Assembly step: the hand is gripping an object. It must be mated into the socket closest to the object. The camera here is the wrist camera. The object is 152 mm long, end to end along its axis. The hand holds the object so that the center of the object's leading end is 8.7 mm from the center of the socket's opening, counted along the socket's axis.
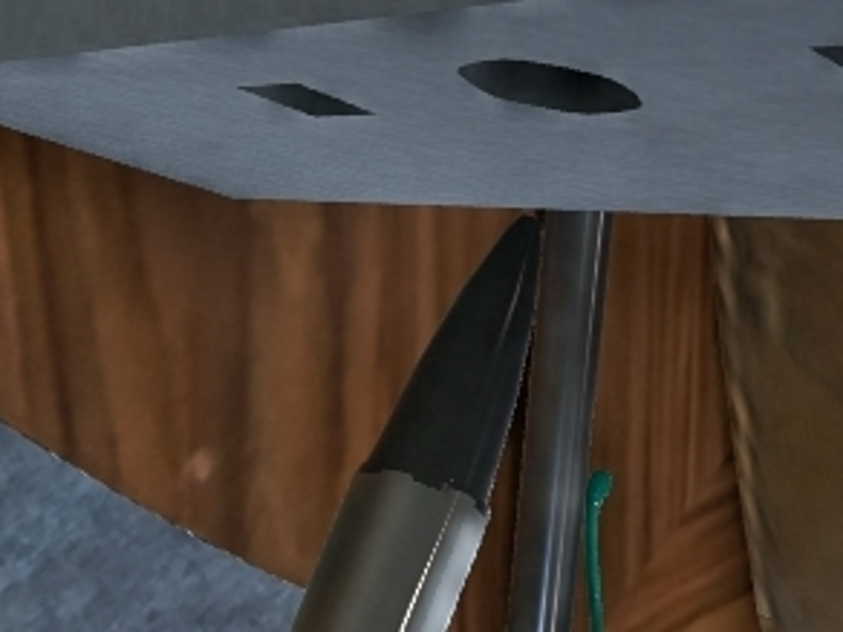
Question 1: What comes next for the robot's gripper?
Tilt the object's rear end 9° to the right and 12° away from the viewer, pivoting on its leading end. Move the object 2 mm away from the viewer. Then slide it straight in.
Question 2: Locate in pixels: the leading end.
[530, 219]
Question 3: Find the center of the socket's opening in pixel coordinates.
[548, 88]
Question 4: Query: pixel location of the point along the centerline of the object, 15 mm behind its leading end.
[445, 437]
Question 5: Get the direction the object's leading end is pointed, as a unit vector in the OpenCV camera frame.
[0.37, -0.92, 0.10]
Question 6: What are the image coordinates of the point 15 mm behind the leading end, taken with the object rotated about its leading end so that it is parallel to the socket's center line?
[478, 452]
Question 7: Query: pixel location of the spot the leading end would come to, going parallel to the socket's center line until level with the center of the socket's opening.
[561, 81]
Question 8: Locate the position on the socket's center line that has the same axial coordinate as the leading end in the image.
[518, 223]
